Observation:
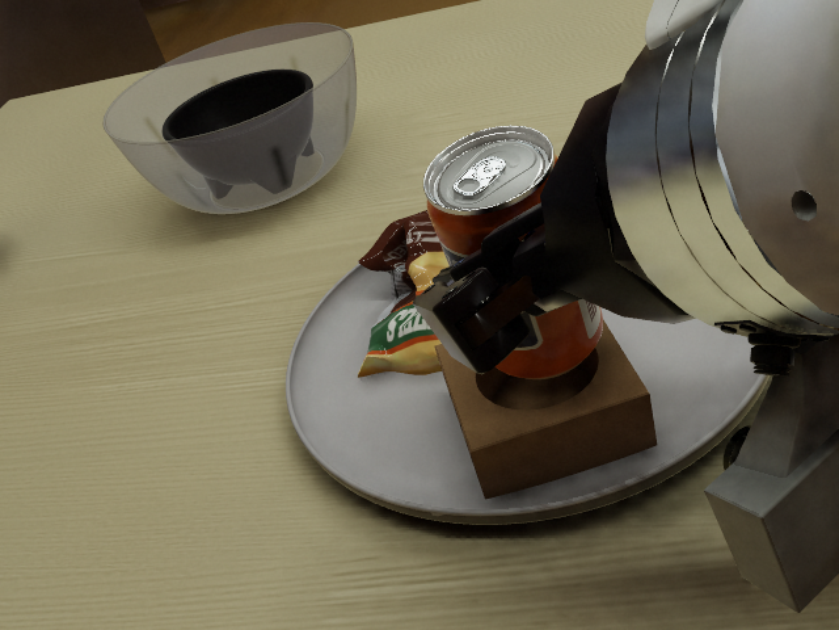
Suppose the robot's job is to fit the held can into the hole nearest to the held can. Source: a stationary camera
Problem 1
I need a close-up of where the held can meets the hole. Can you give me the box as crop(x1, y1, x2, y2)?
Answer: crop(360, 20, 800, 460)
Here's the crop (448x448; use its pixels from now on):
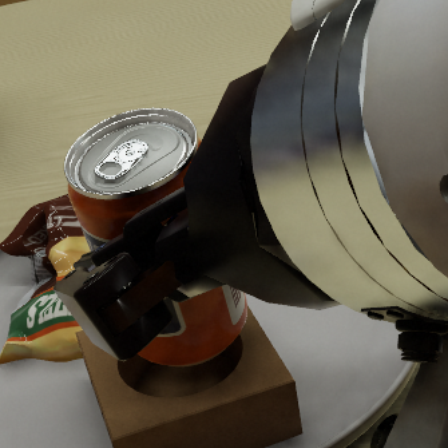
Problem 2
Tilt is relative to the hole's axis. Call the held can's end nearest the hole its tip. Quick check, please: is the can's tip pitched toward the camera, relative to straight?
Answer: No
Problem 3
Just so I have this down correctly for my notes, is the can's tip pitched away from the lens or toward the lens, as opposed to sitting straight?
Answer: Away
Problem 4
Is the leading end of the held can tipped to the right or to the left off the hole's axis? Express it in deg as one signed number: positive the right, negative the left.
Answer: 4
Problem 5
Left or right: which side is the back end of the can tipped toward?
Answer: Left
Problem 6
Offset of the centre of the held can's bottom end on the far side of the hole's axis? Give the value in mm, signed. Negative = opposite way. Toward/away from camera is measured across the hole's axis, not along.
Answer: 8.1
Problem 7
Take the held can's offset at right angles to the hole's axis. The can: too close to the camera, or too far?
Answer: Too far
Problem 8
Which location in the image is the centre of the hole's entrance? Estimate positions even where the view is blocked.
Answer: [179, 353]
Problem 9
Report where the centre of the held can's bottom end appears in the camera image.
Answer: [189, 329]
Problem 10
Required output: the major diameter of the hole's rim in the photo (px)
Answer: 127 px
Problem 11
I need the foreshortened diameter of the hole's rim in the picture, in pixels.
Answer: 81 px
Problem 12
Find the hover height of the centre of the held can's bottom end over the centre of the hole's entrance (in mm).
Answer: 6.2 mm
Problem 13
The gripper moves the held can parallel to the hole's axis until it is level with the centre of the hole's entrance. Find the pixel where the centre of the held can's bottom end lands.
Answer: [191, 339]
